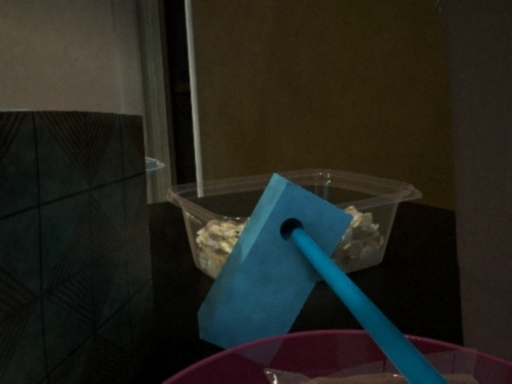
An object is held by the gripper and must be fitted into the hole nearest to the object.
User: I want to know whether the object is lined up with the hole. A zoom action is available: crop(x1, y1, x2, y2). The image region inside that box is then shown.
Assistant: crop(240, 190, 340, 290)
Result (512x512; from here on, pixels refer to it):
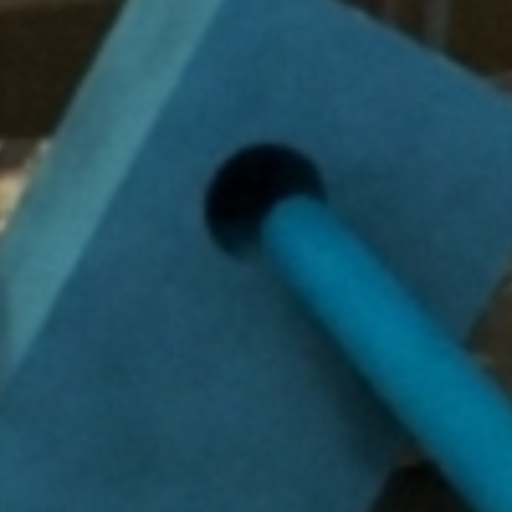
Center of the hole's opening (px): (265, 204)
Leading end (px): (293, 228)
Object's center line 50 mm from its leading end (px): (483, 443)
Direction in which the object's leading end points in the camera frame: [-0.18, -0.22, 0.96]
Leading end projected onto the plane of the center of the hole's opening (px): (288, 223)
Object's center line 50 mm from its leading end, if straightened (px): (486, 410)
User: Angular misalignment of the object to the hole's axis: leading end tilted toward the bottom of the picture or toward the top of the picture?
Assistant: Up
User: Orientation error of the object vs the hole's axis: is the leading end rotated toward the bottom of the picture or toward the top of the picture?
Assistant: Up
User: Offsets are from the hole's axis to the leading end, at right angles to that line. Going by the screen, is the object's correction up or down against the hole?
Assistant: The correction is up on the screen.
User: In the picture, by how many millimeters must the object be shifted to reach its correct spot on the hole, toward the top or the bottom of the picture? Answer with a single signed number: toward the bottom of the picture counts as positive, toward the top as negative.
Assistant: -2.0 mm
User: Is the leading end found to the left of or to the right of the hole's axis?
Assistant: Right
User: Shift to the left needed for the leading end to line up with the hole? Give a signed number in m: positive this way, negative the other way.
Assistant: 0.0024
